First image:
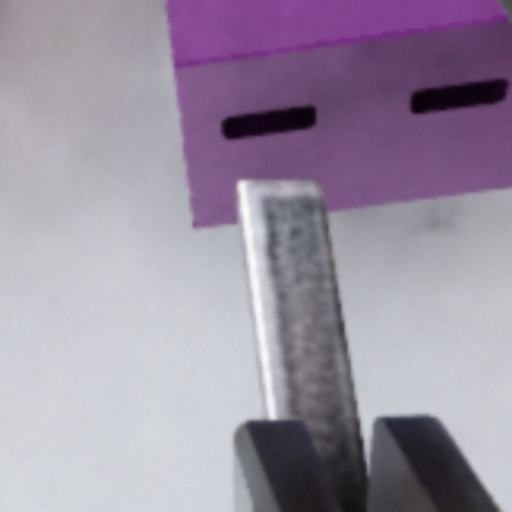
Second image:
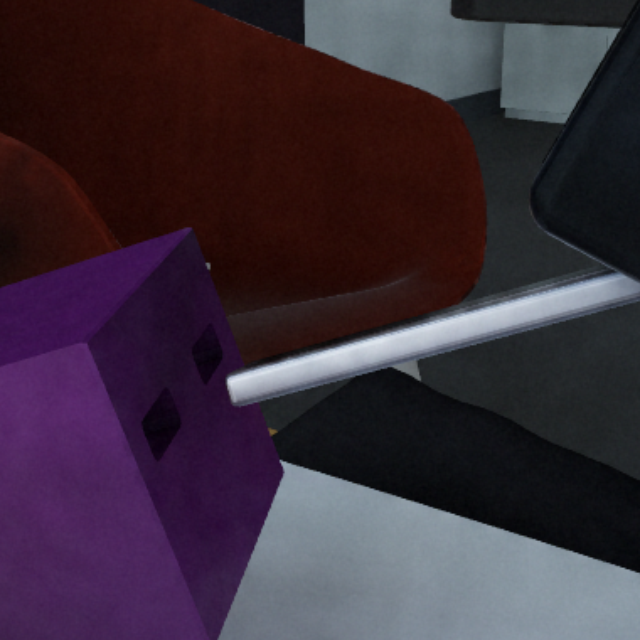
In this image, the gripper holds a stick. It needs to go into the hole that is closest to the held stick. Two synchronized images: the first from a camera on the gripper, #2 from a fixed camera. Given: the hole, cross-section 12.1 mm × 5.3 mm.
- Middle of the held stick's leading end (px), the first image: (277, 184)
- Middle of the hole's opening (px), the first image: (269, 122)
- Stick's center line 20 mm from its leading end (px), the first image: (297, 326)
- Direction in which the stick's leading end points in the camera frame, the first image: [-0.04, -0.89, 0.45]
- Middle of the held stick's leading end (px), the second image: (239, 385)
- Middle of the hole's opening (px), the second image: (162, 423)
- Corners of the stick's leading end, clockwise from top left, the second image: (220, 376), (247, 362), (256, 393), (230, 409)
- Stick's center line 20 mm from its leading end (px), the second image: (407, 339)
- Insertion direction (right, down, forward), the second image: [-0.92, 0.25, 0.32]
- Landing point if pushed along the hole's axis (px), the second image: (155, 408)
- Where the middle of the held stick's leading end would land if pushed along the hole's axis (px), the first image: (266, 113)
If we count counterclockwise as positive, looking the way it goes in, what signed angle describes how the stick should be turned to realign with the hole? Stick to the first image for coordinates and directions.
12.6°
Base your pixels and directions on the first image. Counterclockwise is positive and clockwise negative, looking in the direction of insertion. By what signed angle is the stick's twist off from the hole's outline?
-12.6°
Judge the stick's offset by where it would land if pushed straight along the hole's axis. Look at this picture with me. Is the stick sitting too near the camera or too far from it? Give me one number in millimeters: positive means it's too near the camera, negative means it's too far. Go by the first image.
+2.1 mm
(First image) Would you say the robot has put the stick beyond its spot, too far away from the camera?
No
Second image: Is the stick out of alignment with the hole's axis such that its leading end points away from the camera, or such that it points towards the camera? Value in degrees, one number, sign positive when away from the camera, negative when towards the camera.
0.6
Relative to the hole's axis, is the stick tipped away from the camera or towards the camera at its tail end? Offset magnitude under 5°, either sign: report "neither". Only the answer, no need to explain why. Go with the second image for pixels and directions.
neither
